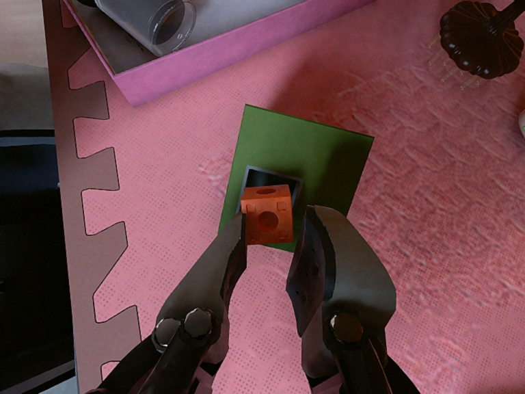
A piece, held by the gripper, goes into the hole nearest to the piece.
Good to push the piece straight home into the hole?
Not yet. Twist the piece 19° clockwise, as seen from its rear end. Move the piece 3 mm toward the camera. Then slide it straight in.

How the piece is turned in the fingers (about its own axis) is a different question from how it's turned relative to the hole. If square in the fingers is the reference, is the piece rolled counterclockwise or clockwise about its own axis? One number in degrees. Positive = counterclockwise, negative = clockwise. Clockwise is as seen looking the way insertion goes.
+8

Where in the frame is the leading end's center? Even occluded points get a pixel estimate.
(268, 206)

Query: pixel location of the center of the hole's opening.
(268, 199)

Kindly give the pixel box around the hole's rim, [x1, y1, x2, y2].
[237, 168, 300, 228]

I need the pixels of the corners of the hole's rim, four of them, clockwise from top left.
(249, 168), (300, 181), (286, 228), (237, 216)

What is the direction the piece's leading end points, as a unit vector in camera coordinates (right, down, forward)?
[0.04, -0.27, 0.96]

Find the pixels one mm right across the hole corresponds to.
2.1

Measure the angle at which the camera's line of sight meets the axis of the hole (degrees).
16

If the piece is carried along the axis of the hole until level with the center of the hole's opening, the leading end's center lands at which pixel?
(268, 205)

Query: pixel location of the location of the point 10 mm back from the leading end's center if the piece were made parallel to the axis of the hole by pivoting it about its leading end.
(268, 213)
